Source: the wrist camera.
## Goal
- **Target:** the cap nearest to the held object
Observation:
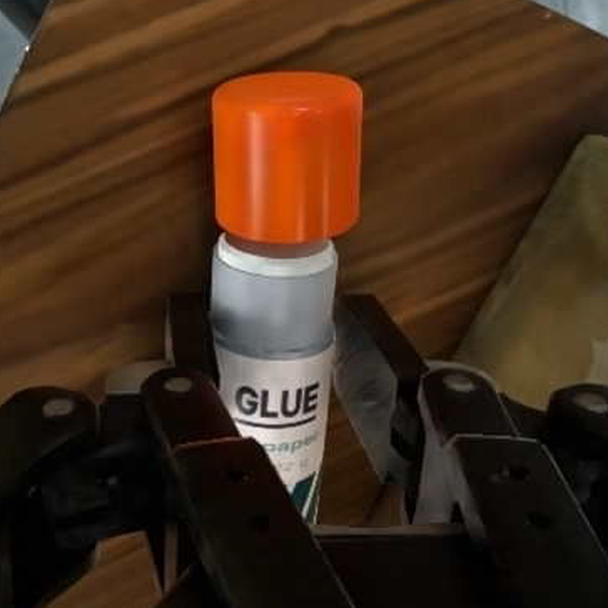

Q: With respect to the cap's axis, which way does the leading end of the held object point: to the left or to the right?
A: Right
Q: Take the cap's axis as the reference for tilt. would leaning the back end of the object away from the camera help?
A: yes
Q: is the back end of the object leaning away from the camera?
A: no
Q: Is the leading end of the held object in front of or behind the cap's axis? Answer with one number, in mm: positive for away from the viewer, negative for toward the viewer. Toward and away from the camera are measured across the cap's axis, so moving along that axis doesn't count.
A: -0.5
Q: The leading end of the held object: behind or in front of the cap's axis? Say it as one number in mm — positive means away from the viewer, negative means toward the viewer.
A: -0.5
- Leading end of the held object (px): (276, 237)
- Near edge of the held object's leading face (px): (276, 260)
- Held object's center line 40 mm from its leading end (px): (264, 411)
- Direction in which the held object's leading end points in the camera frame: [0.02, -0.93, -0.38]
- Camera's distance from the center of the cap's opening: 15.9 cm
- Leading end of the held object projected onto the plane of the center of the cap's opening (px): (276, 215)
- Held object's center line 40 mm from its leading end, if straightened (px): (278, 407)
